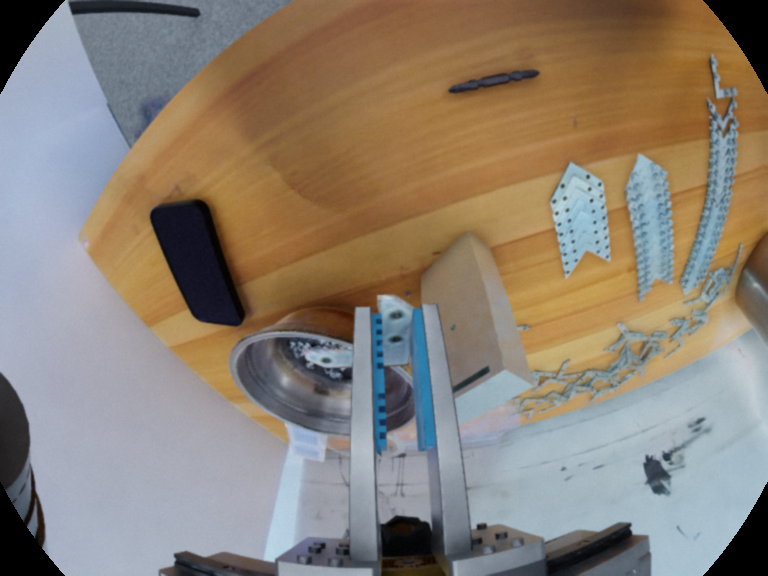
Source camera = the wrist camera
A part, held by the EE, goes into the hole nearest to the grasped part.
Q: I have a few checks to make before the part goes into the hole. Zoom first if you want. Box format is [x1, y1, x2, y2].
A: [250, 260, 510, 520]
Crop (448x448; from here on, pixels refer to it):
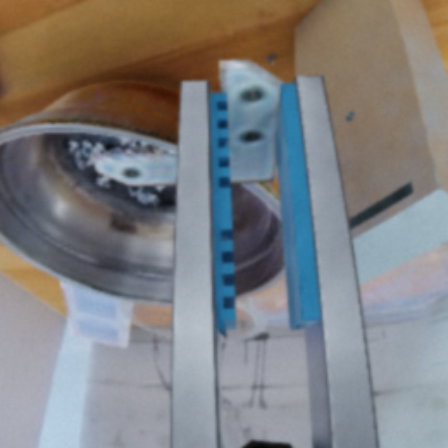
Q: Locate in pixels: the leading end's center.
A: (275, 179)
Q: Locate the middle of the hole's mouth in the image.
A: (360, 218)
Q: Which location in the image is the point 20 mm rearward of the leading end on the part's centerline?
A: (219, 152)
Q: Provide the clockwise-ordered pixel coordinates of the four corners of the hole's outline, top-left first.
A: (313, 239), (411, 181), (413, 192), (313, 250)
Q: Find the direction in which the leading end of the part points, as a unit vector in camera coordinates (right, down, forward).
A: [0.72, 0.47, 0.52]
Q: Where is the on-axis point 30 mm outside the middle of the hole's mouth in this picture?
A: (282, 181)
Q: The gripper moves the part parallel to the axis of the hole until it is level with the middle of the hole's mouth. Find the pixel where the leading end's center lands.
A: (363, 221)
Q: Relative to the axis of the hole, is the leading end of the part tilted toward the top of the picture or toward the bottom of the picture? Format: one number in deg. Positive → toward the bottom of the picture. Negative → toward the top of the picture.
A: -0.9
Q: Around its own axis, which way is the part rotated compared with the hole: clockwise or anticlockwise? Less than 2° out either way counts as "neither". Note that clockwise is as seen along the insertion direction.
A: neither
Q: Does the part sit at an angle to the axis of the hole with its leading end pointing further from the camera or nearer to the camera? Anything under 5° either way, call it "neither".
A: further
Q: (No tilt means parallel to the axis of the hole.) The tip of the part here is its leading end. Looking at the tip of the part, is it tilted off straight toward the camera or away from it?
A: Away
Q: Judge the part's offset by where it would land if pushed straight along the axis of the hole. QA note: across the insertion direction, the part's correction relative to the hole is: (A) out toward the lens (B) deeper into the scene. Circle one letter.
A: B
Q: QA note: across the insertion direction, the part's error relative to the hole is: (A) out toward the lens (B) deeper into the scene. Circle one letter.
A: A
